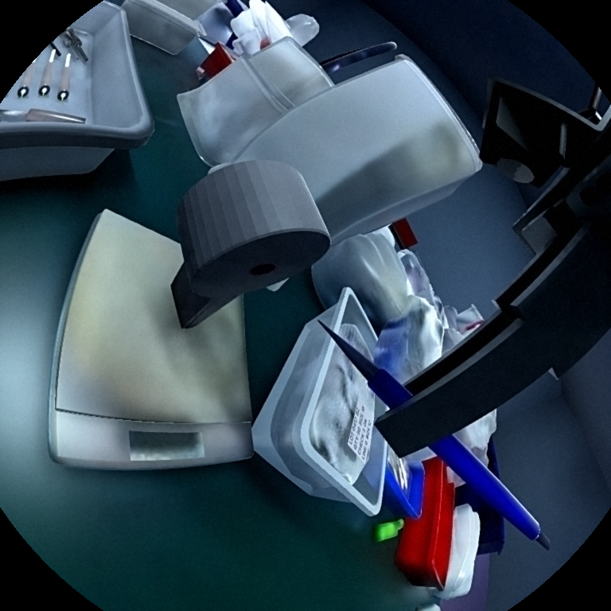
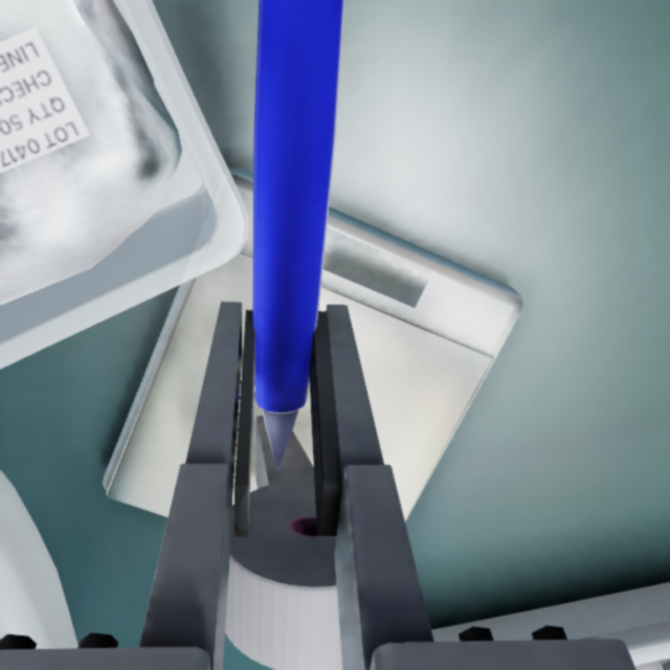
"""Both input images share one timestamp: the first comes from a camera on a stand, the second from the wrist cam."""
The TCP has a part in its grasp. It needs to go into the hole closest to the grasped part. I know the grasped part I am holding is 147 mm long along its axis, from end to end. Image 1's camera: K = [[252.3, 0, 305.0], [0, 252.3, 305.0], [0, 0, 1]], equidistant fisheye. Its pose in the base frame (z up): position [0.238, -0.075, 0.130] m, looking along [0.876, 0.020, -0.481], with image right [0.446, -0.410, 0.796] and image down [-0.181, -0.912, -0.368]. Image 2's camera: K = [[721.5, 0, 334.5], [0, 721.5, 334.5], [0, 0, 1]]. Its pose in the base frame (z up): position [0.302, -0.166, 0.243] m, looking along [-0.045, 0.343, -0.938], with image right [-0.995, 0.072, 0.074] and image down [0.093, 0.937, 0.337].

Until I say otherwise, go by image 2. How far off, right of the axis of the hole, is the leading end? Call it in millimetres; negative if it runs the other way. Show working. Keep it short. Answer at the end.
Leading end at [277, 469], hole at [312, 526]
Gap along the axis ≈ 20.9 mm
Pushed straight in, it lands at [275, 543]
Its miss has a component of 36.1 px left
Scale that way ≈ 3.98 px/mm
Offset = 36.1 / 3.98 = 9.1 mm
Final answer: -9.1

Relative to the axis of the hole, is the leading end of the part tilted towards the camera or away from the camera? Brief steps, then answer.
If it were straight, the part would be seen about 60° from end-on
It's seen about 33° from end-on
Its back end leans 60 - 33 = 27° towards the camera, so its leading end points away from the camera
Final answer: away

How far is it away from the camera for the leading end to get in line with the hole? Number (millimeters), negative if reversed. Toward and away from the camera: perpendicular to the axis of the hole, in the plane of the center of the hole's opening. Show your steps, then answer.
Image 2: leading end at [277, 469], hole at [312, 526]
Image 1: leading end at [317, 319], hole at [263, 269]
Let g be the gap along the axis, d the offset away from image 2's camera, and s the offset to the right in image 2
s ≈ -9.1 mm
In image 2 it looks 12.9 mm out along the axis: 0.82 g + 0.57 d + 0.02 s = 12.9
In image 1 it looks 11.1 mm across the axis (right is positive): -0.84 d - 0.54 s = 11.1
Solving: g = 21.1 mm, d = -7.4 mm
Final answer: 7.4

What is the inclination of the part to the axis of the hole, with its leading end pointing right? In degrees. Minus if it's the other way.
-2
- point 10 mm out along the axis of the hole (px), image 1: [273, 298]
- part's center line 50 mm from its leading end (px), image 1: [428, 428]
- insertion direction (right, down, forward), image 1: [-0.35, -0.93, 0.12]
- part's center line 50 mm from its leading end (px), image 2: [285, 321]
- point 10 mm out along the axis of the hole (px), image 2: [314, 493]
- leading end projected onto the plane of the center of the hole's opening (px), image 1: [295, 261]
